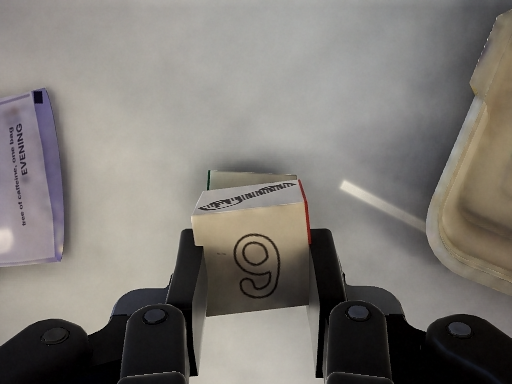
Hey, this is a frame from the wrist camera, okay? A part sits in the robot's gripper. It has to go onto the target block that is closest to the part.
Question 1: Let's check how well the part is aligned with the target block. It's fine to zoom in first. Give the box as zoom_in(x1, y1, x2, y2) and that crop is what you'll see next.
zoom_in(190, 150, 380, 340)
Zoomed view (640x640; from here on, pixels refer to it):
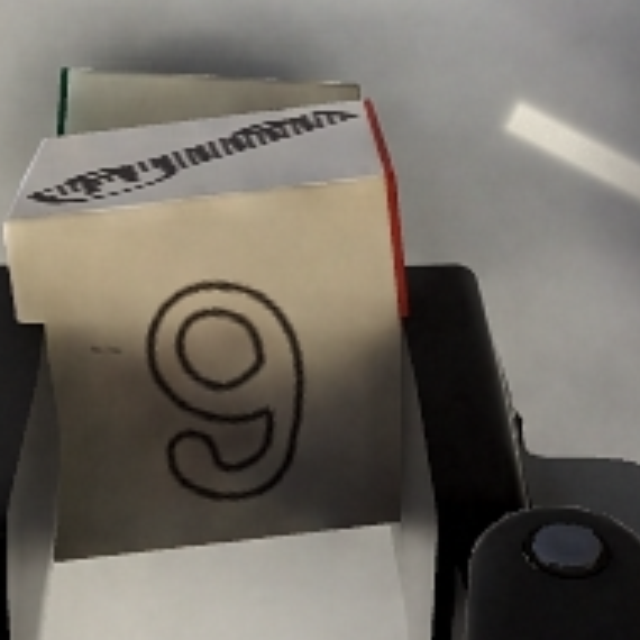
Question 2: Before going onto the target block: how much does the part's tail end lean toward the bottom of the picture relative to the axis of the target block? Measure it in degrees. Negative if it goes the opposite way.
11
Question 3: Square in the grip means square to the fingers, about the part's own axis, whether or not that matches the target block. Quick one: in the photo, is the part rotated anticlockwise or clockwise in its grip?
It's rotated anticlockwise in its grip.
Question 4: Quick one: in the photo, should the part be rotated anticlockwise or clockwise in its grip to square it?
It should be rotated clockwise in its grip.
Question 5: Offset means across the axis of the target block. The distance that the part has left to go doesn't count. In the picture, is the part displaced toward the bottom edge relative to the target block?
Yes
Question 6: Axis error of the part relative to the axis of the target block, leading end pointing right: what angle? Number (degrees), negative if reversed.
-1
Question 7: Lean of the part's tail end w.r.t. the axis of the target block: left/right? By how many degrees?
1° right
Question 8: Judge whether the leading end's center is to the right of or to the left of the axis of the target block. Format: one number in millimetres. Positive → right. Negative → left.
2.8
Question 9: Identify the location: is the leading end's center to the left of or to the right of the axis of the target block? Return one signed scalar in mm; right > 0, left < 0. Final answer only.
2.8
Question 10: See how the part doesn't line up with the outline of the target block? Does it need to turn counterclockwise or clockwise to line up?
clockwise
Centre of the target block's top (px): x=201, y=217
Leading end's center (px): x=223, y=267
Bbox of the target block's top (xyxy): [42, 64, 362, 371]
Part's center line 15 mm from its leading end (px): x=223, y=316
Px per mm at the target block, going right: 9.6
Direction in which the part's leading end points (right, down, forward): [0.00, -0.21, 0.98]
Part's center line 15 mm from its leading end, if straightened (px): x=218, y=282
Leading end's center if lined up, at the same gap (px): x=193, y=230
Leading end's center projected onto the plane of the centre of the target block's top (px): x=228, y=251
